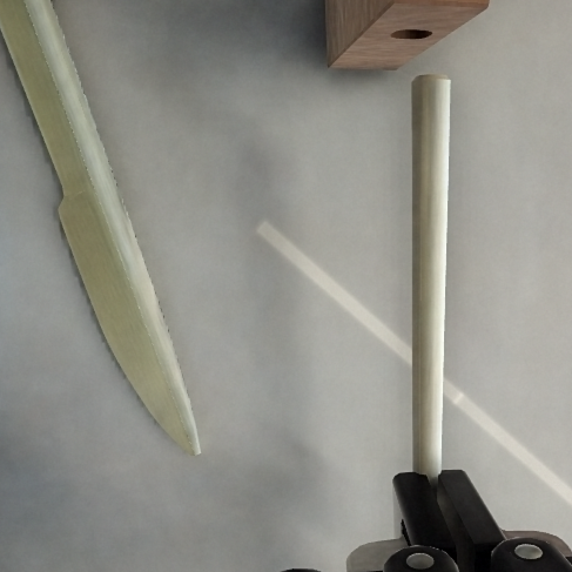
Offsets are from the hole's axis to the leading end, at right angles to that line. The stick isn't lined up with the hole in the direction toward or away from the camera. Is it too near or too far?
Too near

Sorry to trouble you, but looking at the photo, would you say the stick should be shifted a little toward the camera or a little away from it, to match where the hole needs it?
away

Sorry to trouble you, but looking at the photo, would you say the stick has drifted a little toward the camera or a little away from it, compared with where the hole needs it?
toward

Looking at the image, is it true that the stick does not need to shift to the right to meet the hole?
Yes

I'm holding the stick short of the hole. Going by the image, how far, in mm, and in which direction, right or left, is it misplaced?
4 mm, right

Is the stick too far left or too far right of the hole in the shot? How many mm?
Right, 4 mm

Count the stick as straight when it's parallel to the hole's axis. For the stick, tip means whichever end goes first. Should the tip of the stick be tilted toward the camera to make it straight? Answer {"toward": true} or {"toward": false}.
{"toward": false}

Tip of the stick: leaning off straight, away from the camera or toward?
Toward
